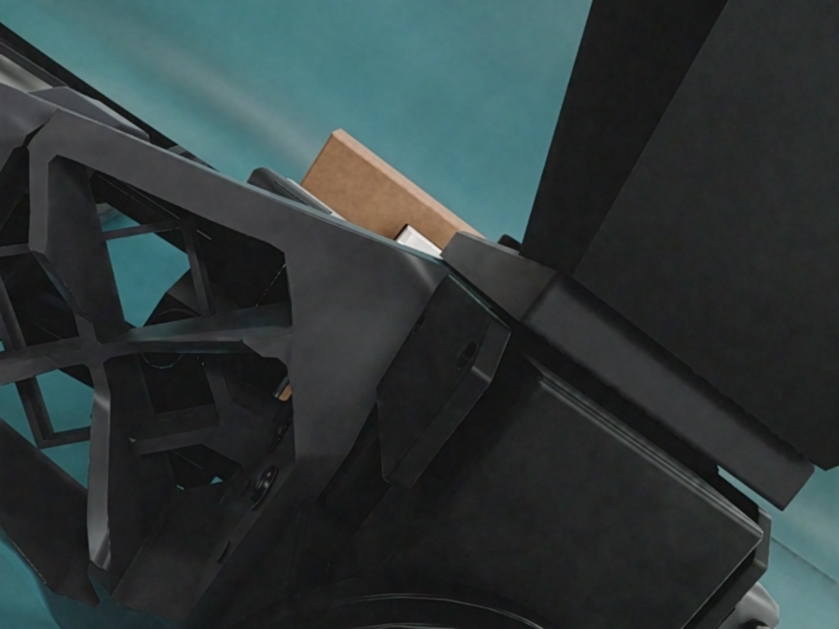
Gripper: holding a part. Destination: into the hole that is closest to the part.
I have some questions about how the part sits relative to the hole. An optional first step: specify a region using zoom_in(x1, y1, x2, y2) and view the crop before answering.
zoom_in(300, 180, 490, 370)
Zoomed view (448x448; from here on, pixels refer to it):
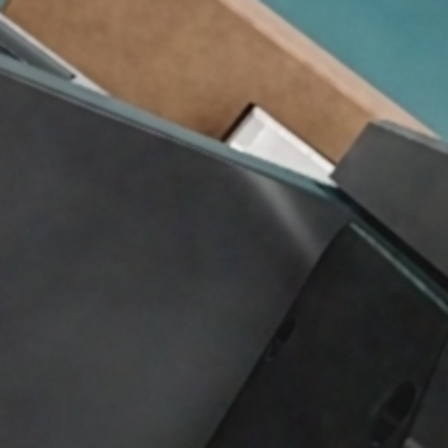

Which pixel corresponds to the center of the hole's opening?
[248, 219]

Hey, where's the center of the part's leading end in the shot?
[248, 214]

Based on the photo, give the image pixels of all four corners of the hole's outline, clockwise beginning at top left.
[246, 98], [367, 186], [250, 330], [133, 251]

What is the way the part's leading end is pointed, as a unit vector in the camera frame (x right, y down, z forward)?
[0.03, -0.40, 0.92]

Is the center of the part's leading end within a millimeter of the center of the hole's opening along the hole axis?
No

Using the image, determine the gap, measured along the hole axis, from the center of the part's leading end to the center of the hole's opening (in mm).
6.0 mm

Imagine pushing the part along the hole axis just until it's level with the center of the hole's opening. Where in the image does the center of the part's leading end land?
[251, 201]

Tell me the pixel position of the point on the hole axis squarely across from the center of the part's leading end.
[245, 232]

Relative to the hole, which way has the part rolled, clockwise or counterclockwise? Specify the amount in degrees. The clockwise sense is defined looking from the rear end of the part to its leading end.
Clockwise, 2°

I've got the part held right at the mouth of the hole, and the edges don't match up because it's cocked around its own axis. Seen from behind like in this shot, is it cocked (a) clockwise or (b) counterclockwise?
a

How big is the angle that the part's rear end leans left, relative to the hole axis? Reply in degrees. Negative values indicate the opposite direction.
-1

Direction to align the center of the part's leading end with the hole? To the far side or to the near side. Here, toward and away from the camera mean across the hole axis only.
Far side

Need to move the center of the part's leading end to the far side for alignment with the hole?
Yes
